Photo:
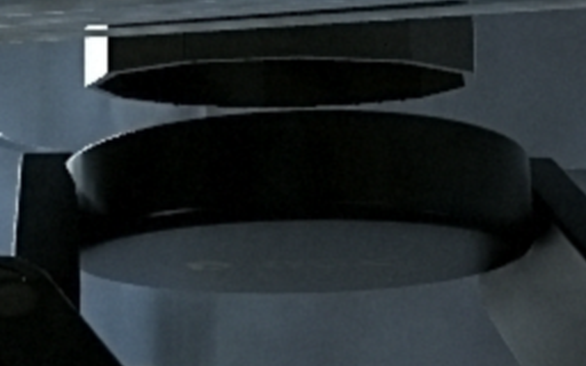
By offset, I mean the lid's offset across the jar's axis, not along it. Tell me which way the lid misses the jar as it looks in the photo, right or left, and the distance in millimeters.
Right, 1 millimeter
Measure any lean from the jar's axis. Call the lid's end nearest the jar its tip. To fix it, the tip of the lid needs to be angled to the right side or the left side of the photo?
It needs to be angled to the right side.
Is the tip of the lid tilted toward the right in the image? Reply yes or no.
no
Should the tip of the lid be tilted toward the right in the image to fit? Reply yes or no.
yes
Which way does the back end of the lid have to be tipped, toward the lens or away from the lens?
Away from the lens
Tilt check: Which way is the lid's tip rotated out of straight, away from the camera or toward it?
The tip is rotated 10° away from the camera.
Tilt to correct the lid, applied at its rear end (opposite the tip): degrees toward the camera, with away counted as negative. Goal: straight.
-10°
